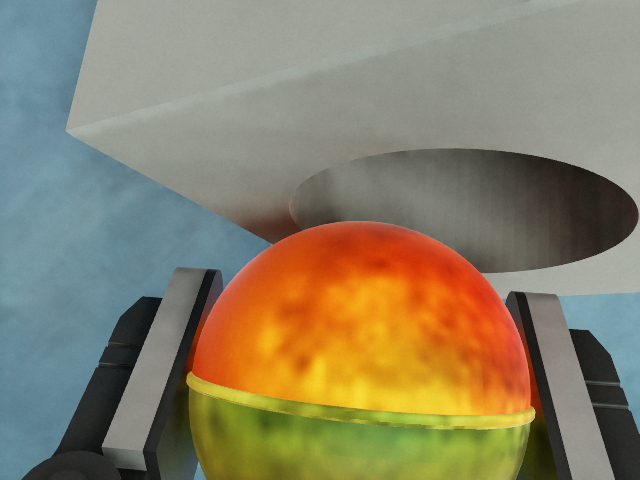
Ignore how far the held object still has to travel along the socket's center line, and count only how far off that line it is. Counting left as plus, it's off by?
12.3 mm
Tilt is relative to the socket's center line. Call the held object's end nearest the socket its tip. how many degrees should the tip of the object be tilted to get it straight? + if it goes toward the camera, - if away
-13°
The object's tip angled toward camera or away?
toward
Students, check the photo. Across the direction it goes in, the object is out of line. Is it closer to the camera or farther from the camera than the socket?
Closer
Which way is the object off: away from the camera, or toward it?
toward
